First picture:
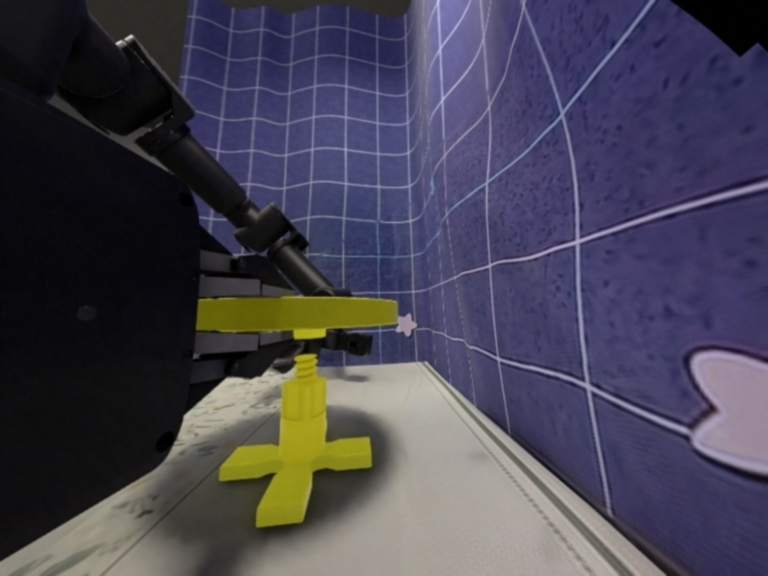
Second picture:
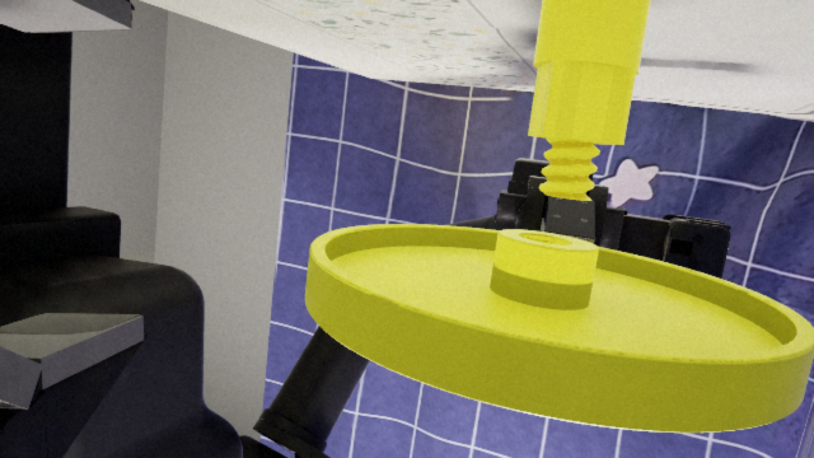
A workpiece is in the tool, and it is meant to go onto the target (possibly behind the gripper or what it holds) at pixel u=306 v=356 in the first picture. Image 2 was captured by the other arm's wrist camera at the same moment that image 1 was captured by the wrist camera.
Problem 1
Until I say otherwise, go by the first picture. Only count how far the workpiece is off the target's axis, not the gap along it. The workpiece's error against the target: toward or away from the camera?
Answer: Away
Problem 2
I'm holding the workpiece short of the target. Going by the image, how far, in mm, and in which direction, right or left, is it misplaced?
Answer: 2.0 mm, left
